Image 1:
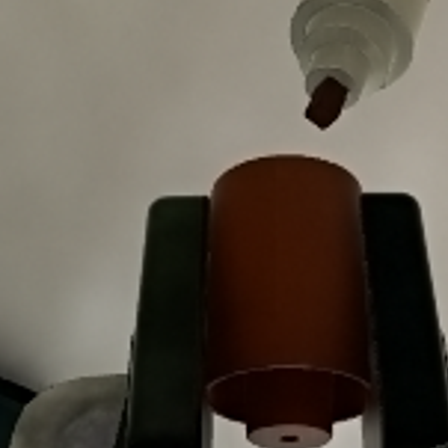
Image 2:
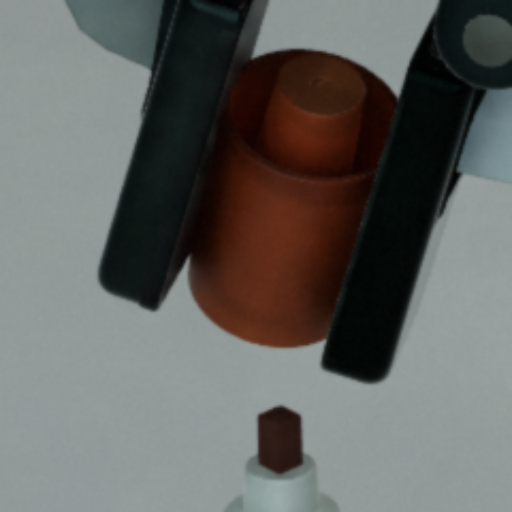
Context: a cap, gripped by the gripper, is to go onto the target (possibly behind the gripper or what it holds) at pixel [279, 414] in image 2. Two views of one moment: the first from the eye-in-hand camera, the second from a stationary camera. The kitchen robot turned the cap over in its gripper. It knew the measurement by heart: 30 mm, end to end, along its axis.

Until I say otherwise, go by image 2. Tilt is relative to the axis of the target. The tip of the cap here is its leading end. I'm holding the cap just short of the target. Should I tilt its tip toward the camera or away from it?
Toward the camera.
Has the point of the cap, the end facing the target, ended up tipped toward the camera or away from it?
Away from it
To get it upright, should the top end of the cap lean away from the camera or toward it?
away
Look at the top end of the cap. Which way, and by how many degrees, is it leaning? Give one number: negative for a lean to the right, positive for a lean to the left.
-11°
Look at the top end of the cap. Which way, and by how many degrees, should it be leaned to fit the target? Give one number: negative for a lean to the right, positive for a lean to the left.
+11°
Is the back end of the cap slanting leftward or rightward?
It slants rightward.
